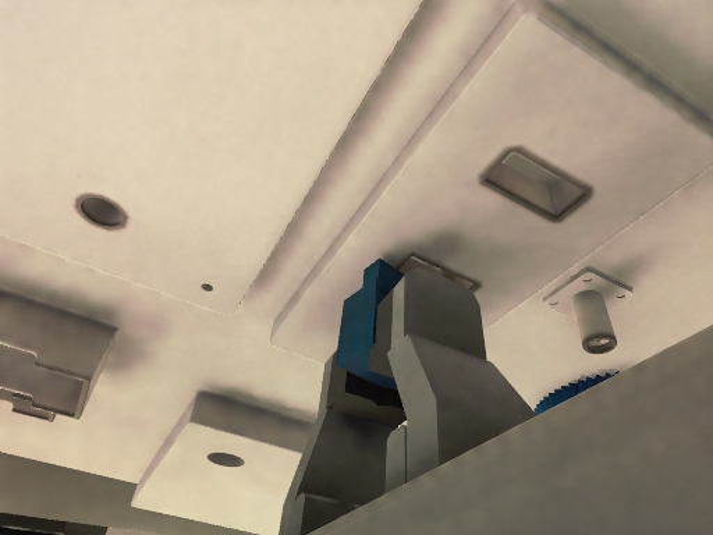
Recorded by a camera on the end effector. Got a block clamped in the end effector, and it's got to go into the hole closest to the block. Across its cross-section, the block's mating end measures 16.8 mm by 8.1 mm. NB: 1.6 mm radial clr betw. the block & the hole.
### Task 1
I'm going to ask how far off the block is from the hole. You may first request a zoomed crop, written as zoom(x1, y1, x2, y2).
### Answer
zoom(270, 140, 510, 380)
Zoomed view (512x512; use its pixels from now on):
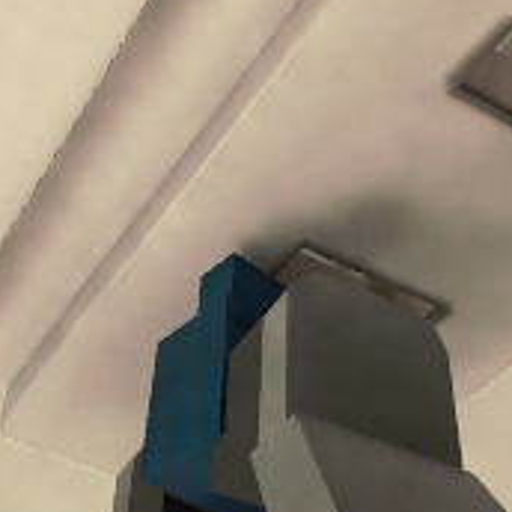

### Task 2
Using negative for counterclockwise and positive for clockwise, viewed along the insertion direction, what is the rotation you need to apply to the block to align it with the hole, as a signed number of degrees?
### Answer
-11°

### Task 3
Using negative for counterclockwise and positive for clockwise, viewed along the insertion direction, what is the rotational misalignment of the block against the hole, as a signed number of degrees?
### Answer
+11°

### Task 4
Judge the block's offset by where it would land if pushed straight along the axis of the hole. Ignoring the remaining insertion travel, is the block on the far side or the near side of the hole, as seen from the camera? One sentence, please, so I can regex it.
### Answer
It is on the near side.

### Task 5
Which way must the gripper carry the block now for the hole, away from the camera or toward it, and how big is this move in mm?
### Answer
Away from the camera, 5 mm.
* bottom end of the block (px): (265, 302)
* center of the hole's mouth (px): (346, 305)
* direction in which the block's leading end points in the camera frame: [0.09, -0.74, 0.67]
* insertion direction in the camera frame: [0.08, -0.74, 0.67]
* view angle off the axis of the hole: 50 degrees
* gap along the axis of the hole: 4 mm
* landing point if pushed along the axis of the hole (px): (266, 279)
